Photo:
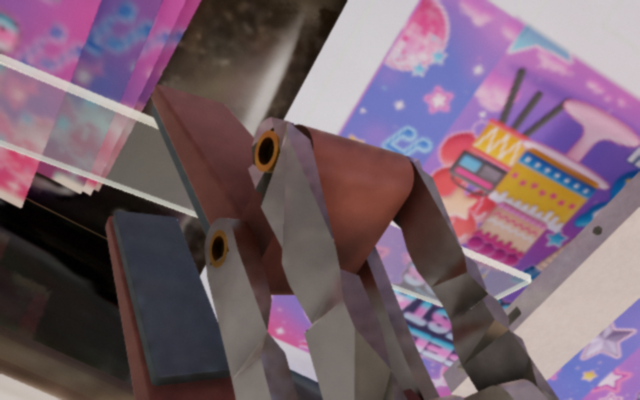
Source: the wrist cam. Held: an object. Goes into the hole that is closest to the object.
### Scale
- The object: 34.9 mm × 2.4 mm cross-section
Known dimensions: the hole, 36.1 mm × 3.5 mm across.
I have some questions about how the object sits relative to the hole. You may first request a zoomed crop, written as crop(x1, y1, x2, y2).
crop(370, 160, 610, 400)
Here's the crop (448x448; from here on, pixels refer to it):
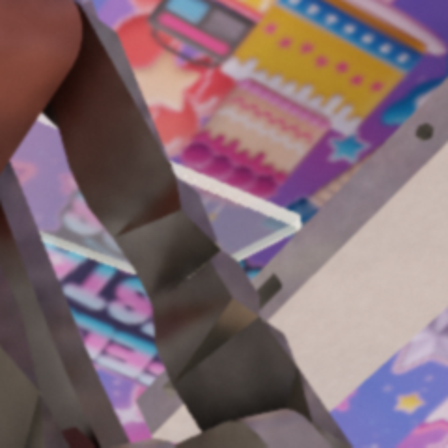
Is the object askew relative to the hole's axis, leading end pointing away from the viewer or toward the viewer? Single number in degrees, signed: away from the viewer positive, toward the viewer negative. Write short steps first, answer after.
If it were straight, the object would be seen about 42° from end-on
It's seen about 50° from end-on
Its tail end leans 50 - 42 = 8° away from the viewer, so its leading end points toward the viewer
So: -8
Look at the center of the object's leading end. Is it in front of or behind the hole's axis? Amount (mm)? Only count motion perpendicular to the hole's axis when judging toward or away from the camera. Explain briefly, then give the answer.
Leading end at (238, 257), hole at (220, 339)
Gap along the axis ≈ 3.2 mm
Pushed straight in, it lands at (249, 261)
Its miss has a component of 9.7 px toward the viewer
Scale that way ≈ 3.99 px/mm
Offset = 9.7 / 3.99 = 2.4 mm
So: 2.4 mm in front
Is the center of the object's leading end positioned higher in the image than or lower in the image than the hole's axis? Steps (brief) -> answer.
Leading end at (238, 257), hole at (220, 339)
Gap along the axis ≈ 3.2 mm
Pushed straight in, it lands at (249, 261)
Its miss has a component of 83.3 px toward the top of the picture
Scale that way ≈ 4.96 px/mm
Offset = 83.3 / 4.96 = 16.8 mm
So: Higher
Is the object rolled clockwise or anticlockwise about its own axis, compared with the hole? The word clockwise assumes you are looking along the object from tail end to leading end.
Clockwise
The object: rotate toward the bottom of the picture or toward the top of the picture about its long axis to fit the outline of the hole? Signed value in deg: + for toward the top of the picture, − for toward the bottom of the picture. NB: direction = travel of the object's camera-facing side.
23
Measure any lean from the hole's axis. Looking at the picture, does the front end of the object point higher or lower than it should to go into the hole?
lower
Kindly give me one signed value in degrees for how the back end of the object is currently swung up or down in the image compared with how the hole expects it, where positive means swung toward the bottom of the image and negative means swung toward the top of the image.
-3°
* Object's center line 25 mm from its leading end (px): (138, 218)
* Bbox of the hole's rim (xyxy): [162, 272, 281, 398]
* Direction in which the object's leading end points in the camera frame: [0.88, 0.36, 0.29]
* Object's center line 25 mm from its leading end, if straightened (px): (147, 226)
